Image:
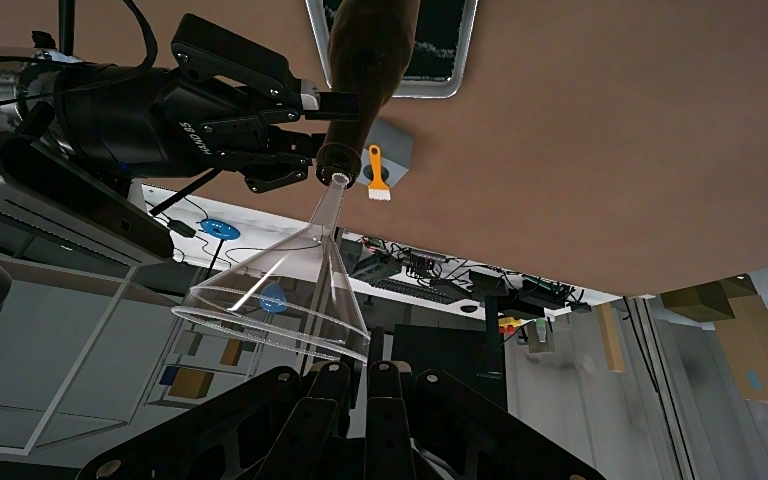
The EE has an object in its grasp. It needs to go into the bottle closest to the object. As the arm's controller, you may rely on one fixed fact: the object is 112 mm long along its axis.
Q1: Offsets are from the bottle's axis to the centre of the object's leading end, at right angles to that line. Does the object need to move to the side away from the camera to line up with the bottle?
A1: Yes

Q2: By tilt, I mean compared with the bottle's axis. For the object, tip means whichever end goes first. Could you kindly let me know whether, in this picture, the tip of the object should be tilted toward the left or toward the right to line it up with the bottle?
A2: The tip should be tilted toward the left.

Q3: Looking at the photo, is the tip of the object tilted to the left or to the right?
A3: To the right.

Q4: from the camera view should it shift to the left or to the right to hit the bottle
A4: to the left

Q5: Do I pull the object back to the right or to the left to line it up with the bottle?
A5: left

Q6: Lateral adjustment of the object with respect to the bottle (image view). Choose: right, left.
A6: Left
